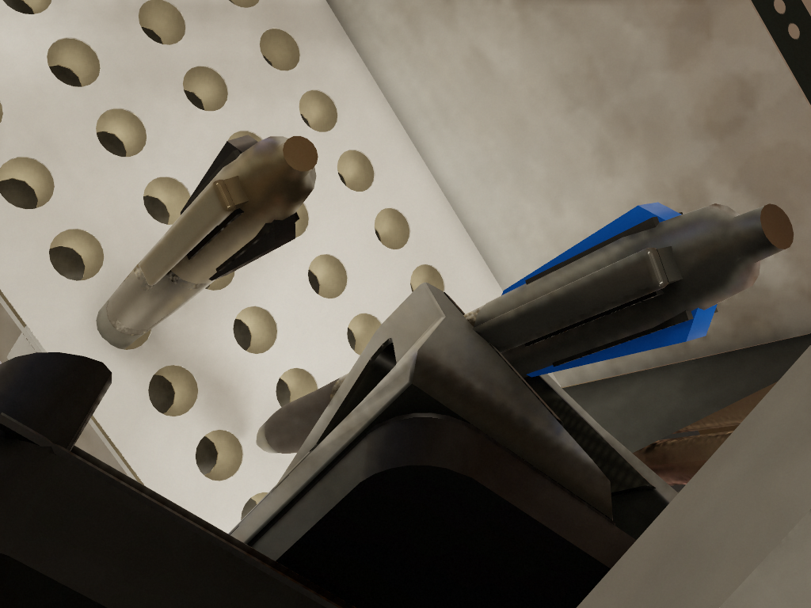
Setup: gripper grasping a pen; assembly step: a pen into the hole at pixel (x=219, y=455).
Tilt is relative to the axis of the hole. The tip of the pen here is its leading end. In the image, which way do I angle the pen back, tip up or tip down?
Tip up
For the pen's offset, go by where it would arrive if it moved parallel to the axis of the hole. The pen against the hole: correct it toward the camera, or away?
toward the camera
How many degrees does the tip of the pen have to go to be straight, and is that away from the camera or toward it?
3°, toward the camera
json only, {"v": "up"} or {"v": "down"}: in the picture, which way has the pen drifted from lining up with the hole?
{"v": "up"}
